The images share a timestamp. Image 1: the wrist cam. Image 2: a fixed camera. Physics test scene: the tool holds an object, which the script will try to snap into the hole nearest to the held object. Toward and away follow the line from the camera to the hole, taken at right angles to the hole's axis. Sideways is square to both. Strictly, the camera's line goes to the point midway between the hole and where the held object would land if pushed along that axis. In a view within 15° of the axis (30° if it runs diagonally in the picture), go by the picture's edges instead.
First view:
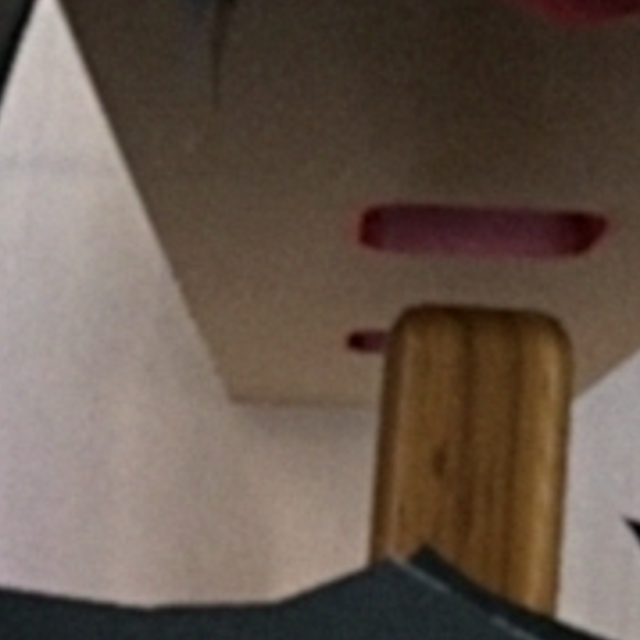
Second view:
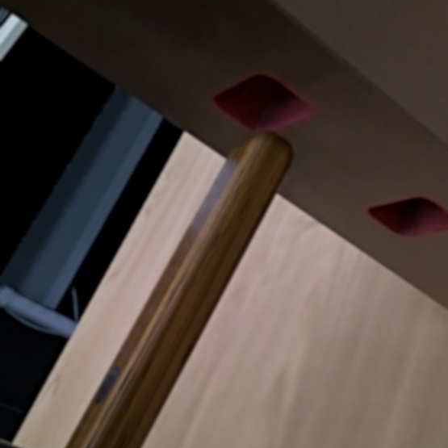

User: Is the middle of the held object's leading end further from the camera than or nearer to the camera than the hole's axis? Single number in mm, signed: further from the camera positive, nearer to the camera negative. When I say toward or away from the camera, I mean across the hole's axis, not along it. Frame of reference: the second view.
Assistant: 1.1

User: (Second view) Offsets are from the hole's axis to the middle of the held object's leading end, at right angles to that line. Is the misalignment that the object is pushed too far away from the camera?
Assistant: Yes

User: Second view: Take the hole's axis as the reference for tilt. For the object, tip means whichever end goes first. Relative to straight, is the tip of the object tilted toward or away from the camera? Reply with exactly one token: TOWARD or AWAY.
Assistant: TOWARD

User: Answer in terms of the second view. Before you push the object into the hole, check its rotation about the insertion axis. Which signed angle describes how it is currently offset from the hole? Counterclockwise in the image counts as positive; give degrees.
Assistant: +7°

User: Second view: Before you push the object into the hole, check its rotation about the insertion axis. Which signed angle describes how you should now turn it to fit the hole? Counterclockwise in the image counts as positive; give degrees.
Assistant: -7°

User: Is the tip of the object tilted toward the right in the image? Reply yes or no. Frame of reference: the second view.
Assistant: yes

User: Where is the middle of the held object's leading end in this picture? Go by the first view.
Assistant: (482, 309)

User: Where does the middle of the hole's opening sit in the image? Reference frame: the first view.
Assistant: (481, 233)

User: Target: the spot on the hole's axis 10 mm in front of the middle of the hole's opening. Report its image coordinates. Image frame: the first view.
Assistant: (482, 336)

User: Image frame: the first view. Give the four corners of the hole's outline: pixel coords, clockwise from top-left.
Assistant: (361, 201), (620, 213), (583, 261), (356, 251)

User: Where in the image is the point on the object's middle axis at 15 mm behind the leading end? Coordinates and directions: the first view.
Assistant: (471, 462)

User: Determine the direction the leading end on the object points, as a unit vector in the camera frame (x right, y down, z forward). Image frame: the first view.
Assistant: [0.07, -0.95, 0.30]

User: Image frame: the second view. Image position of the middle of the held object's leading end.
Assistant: (269, 141)

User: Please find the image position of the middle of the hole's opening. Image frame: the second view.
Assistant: (261, 105)

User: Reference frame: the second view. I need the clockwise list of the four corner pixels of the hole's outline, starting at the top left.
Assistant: (207, 99), (263, 70), (318, 112), (259, 136)

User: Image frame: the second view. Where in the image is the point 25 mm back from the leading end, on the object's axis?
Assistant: (212, 245)

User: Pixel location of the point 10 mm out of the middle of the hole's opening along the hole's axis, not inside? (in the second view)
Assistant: (242, 144)

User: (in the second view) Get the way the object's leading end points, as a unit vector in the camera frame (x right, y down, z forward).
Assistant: [0.36, -0.82, 0.45]

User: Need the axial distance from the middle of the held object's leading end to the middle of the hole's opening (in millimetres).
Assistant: 6.1

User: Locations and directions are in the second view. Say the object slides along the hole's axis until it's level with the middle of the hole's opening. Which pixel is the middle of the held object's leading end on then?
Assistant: (280, 117)

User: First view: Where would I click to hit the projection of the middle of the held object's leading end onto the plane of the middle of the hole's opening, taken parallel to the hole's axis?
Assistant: (481, 249)

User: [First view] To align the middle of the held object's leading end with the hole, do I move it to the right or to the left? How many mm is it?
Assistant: 0.0 mm
